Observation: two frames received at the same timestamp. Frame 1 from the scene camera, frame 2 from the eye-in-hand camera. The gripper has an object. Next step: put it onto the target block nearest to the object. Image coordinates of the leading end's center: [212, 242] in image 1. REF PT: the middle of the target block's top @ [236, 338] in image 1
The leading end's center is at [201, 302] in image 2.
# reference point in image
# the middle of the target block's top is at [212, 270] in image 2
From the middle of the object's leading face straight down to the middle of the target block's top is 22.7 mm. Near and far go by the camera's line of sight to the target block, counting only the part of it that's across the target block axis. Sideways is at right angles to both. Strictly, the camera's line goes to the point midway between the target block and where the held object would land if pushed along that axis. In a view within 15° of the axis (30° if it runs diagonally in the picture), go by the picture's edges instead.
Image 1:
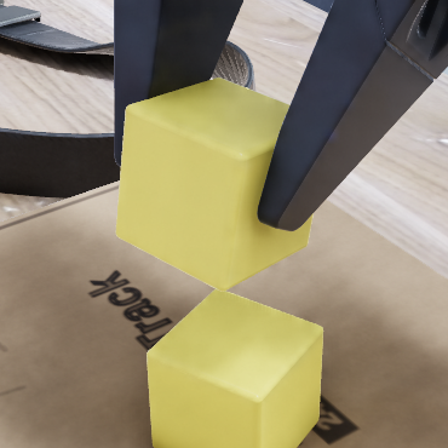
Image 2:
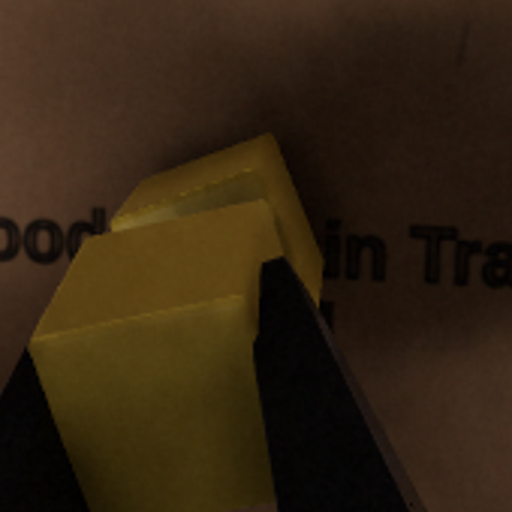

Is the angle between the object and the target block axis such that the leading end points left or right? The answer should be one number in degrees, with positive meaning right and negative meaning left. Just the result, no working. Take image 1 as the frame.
-8
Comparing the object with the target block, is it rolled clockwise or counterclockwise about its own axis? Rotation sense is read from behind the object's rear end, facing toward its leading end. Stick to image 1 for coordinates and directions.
Clockwise
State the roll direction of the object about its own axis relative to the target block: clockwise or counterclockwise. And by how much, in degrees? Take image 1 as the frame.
7 deg clockwise
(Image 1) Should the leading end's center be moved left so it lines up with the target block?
No
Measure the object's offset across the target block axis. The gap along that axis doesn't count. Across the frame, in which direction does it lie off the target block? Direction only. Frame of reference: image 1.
left
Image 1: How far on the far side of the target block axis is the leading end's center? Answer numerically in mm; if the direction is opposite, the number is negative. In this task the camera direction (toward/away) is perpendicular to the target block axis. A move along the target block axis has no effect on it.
-0.8
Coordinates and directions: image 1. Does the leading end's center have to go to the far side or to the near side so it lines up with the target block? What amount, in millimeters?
0.8 mm to the far side
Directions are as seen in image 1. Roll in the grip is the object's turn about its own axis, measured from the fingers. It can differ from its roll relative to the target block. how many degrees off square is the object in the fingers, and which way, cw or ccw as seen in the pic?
6° cw
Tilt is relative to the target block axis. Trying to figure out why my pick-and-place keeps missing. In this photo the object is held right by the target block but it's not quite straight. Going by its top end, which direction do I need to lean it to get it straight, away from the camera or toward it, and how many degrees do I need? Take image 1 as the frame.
Toward the camera, 5°
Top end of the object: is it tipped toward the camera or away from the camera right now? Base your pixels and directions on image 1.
away
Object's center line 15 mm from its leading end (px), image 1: [222, 167]
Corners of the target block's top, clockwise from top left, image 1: [143, 352], [216, 284], [326, 325], [258, 400]
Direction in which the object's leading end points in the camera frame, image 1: [-0.11, 0.87, 0.47]
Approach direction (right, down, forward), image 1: [0.02, 0.83, 0.55]
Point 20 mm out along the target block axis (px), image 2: [191, 321]
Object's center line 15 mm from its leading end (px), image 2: [182, 367]
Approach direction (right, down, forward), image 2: [0.10, -0.08, 0.99]
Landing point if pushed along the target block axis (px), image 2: [223, 246]
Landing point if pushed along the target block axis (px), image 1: [214, 341]
